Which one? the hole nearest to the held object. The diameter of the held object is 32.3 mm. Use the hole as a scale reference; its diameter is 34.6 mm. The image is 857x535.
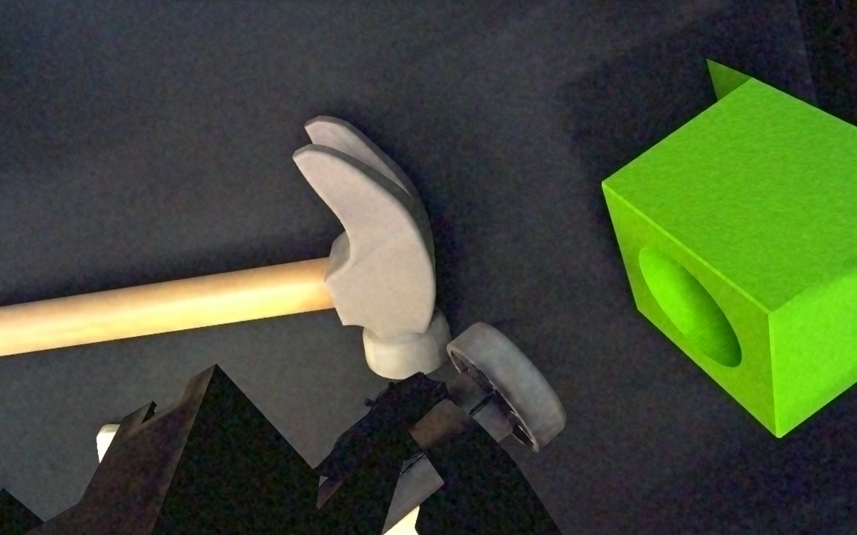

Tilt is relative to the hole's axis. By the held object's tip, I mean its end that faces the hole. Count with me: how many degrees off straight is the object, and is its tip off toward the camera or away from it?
6.8 degrees, away from the camera.
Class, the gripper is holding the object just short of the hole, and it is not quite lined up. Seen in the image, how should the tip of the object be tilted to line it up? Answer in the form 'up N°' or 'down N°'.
down 5.7°
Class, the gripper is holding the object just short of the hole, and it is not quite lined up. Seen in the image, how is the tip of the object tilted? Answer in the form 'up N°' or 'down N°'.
up 5.7°
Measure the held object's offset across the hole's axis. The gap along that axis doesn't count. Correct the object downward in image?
Yes
